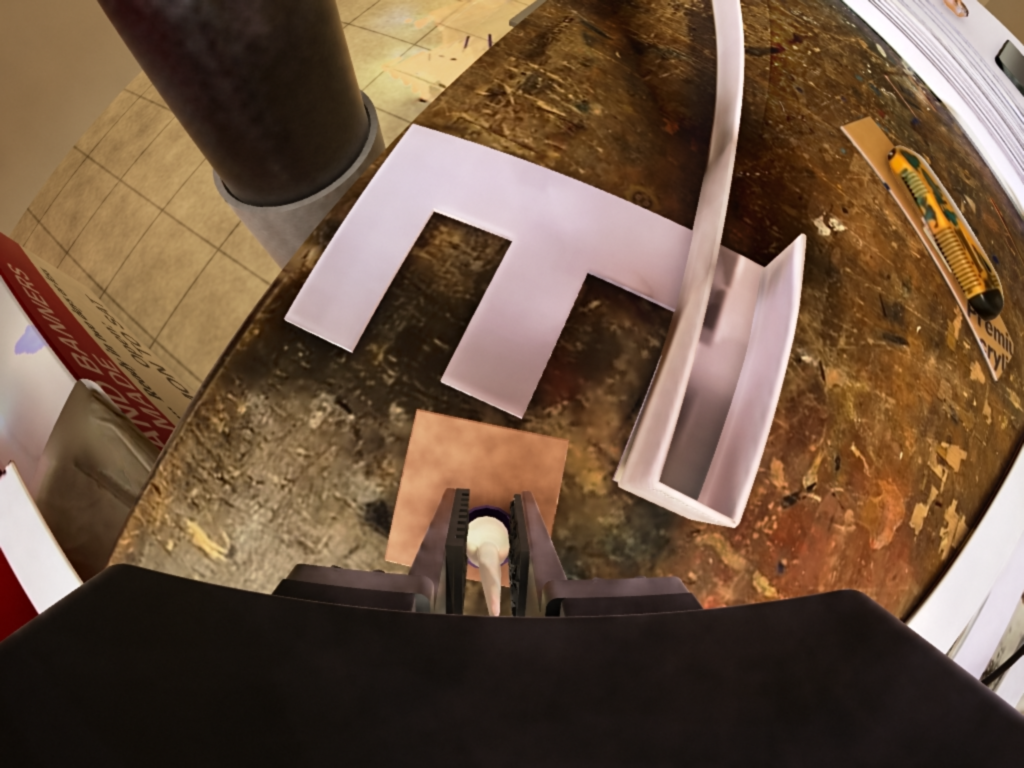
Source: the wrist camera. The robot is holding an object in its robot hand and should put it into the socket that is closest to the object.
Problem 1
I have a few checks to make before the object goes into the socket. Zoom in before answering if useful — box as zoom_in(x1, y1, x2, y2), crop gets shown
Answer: zoom_in(430, 460, 550, 580)
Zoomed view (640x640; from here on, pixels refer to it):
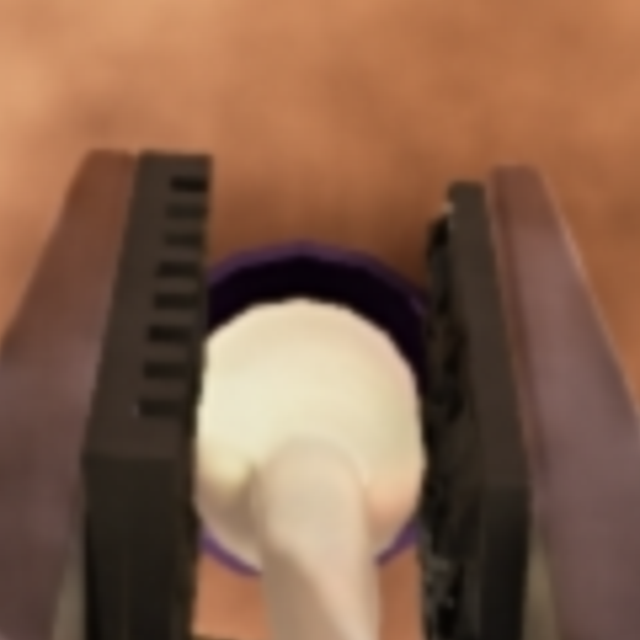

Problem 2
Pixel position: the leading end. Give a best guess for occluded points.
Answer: [299, 418]

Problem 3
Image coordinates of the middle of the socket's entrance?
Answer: [302, 414]

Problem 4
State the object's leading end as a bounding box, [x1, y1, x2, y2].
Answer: [177, 299, 421, 536]

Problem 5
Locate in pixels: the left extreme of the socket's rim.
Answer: [140, 412]

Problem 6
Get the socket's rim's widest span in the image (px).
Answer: 322

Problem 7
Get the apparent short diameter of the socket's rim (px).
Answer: 309

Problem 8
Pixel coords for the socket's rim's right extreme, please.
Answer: [463, 414]

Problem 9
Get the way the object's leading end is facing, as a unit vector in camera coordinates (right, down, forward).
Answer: [-0.07, 0.14, 0.99]

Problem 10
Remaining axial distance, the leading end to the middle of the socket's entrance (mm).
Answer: Hard to tell from nearly end-on: about 0 to 7 mm. A look from the side would settle it.

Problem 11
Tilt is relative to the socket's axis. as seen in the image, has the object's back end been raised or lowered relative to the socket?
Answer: it's been lowered.

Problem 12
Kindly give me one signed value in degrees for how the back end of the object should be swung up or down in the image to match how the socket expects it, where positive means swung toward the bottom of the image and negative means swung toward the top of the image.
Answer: -5°

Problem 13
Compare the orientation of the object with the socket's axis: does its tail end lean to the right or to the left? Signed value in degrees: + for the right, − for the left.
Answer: 1
